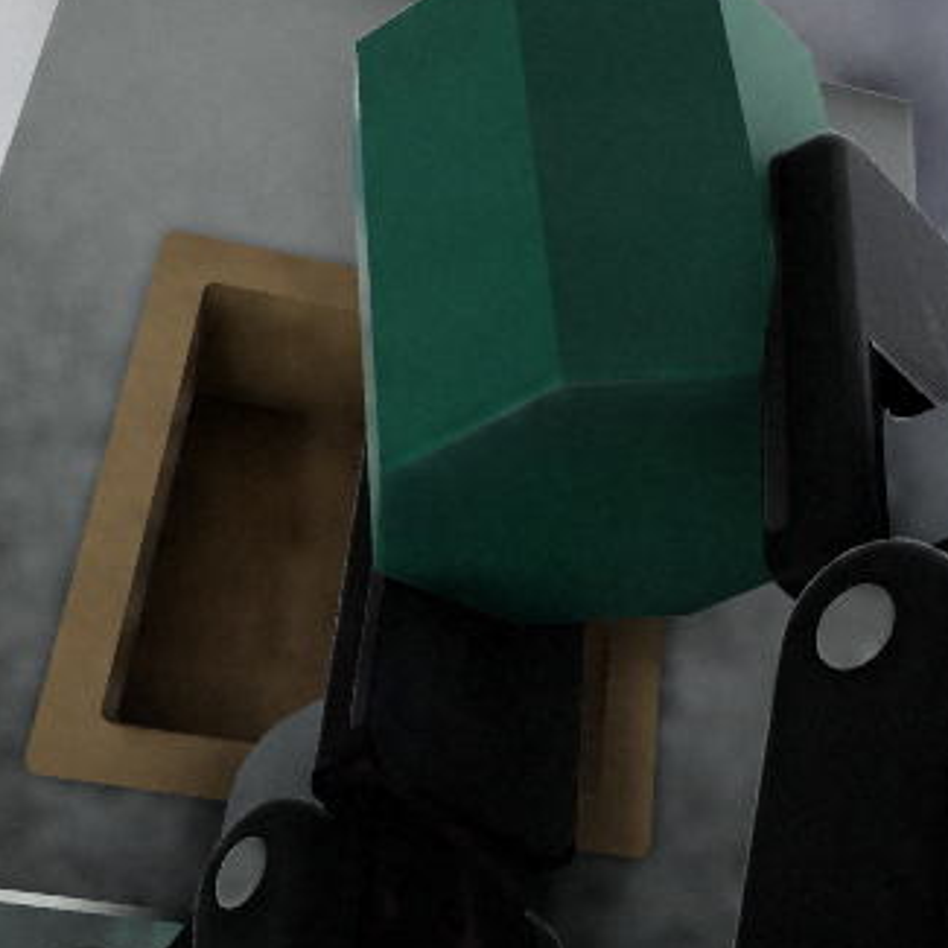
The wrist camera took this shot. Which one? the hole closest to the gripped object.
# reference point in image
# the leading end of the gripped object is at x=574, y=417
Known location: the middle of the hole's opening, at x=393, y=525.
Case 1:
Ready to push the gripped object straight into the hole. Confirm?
No. Tilt the gripped object's rear end 7 degrees right, pivoting on its leading end. Twist it 11 degrees clockwise, as seen from its rear end. Move the gripped object 11.3 mm left and 7.7 mm to the near side. Then slide it straight in.
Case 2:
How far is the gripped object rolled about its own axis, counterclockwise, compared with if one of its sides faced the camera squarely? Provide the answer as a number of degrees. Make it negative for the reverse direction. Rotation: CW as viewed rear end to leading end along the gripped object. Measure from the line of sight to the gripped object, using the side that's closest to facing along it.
18
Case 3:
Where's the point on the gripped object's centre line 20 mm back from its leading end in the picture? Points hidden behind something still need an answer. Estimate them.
x=607, y=283
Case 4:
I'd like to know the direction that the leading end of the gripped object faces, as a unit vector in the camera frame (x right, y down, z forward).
[-0.17, 0.53, 0.83]
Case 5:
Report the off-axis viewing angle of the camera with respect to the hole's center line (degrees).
28 degrees
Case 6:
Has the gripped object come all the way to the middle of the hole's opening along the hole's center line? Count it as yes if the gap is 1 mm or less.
no
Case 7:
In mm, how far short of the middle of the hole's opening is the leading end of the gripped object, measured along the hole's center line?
16.6 mm
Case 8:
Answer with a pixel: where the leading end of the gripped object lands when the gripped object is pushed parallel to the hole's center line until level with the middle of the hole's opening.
x=532, y=503
